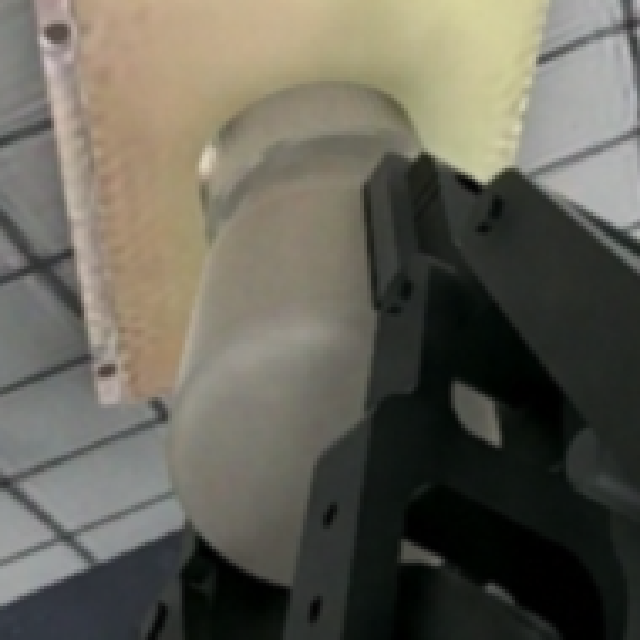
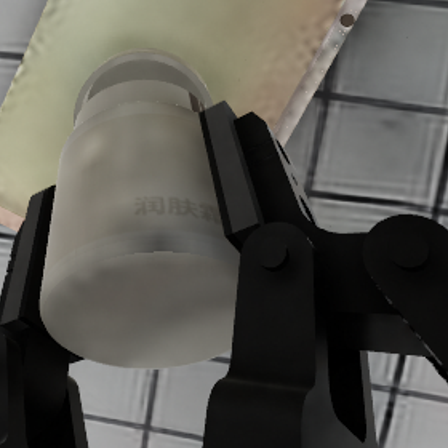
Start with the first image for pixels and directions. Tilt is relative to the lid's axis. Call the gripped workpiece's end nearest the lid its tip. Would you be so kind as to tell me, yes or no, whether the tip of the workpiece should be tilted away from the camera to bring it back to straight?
No

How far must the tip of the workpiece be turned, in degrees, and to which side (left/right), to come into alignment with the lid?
11 degrees, left

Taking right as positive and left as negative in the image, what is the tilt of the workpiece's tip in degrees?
11°

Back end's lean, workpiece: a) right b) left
b
